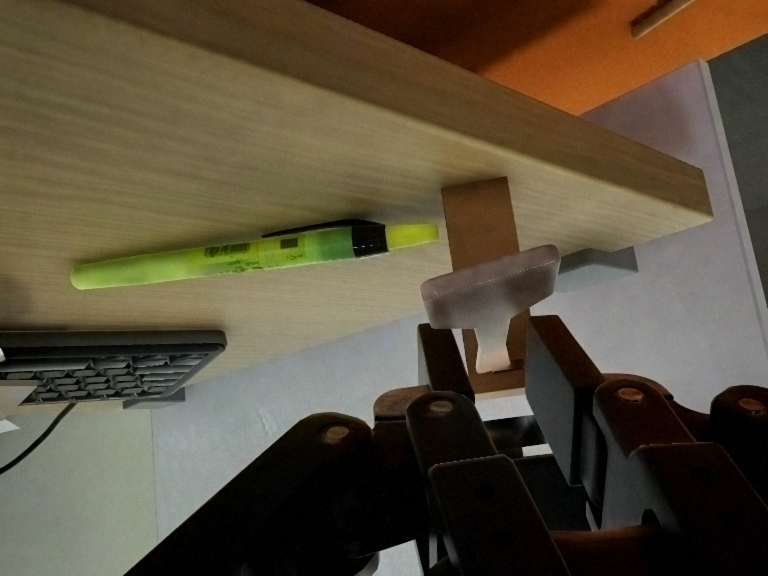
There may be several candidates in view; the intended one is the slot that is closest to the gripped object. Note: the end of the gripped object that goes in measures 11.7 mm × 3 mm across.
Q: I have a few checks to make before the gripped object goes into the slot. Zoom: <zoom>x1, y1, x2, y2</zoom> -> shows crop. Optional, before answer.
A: <zoom>460, 320, 560, 420</zoom>
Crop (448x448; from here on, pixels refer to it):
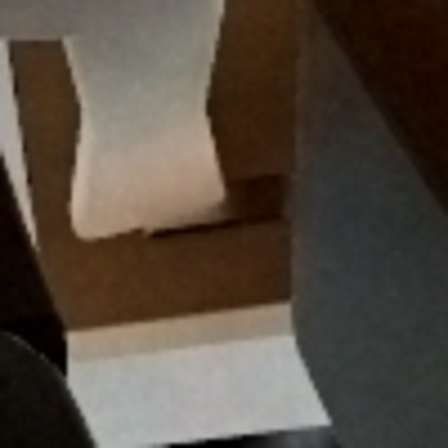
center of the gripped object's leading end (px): [147, 205]
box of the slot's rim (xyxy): [136, 174, 294, 238]
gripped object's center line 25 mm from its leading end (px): [145, 170]
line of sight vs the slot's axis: 6°
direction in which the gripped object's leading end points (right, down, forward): [0.15, 0.20, 0.97]
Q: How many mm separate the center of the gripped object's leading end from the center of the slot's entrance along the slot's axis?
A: Unclear from nearly end-on: probably 0 to 28 mm. A side view would settle it.
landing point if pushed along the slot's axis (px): [150, 216]
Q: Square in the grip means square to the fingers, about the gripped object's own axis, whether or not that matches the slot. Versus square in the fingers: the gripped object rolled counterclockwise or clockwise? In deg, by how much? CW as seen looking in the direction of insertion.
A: 11° counterclockwise
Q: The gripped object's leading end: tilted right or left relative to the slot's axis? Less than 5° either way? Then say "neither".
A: neither
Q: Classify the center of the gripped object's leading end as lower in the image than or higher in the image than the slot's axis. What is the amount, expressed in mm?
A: 0.7 mm lower
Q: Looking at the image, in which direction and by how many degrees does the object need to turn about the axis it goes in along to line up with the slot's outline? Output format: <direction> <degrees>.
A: clockwise 8
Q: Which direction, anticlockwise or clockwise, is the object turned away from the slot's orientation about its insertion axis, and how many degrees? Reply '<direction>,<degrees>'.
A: anticlockwise,8
